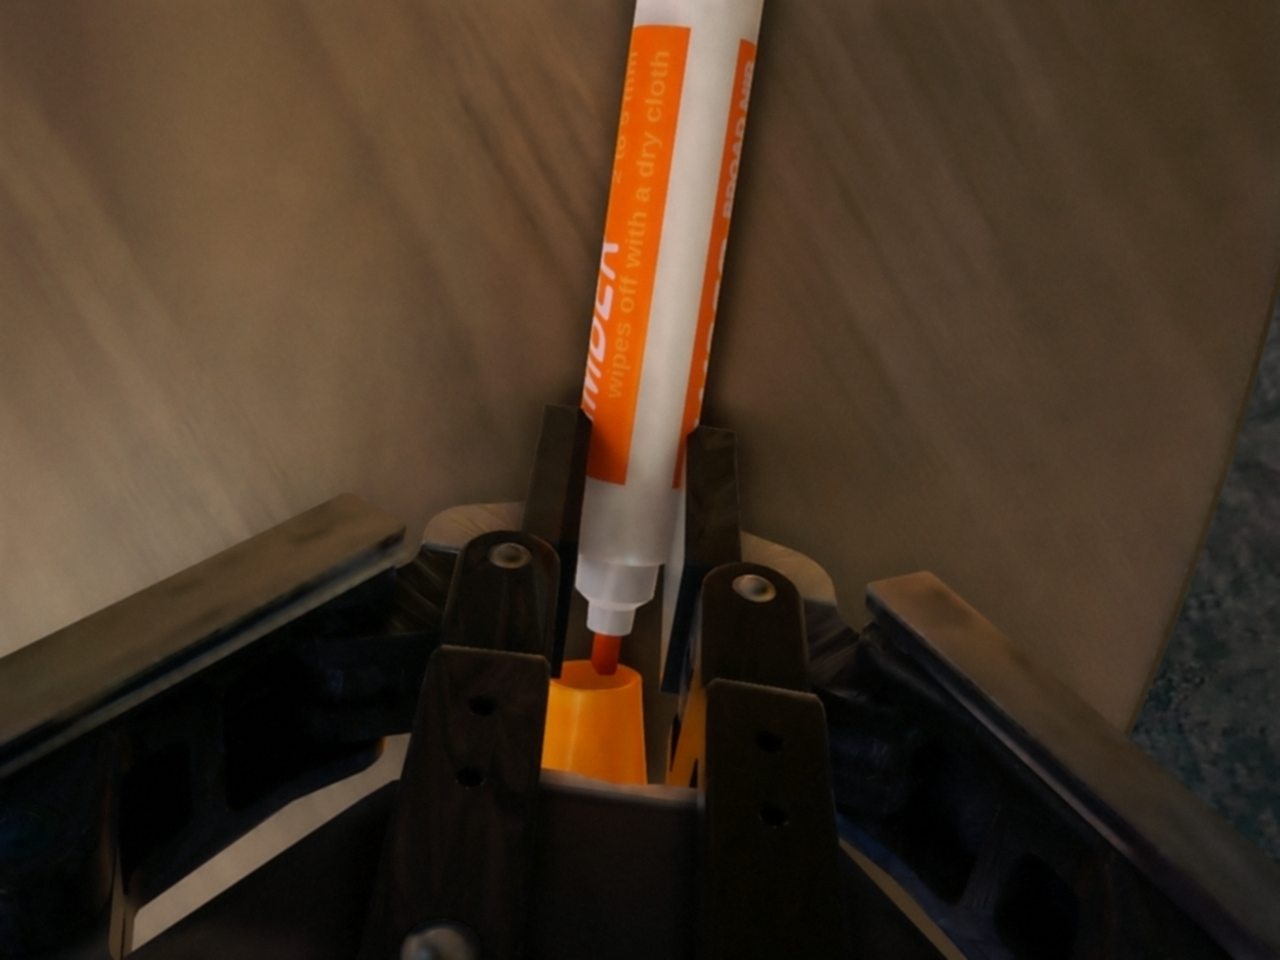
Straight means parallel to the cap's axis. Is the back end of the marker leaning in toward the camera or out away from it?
toward
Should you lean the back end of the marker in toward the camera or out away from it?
away
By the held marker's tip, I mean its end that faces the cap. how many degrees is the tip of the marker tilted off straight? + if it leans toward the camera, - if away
-3°
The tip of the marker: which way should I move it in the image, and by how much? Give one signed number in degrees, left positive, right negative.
-5°
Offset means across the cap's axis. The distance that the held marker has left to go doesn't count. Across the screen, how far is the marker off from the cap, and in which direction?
1.8 mm to the right
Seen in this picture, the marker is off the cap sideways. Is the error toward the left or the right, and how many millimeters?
Toward the right, 1.8 mm
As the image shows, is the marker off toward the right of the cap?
Yes
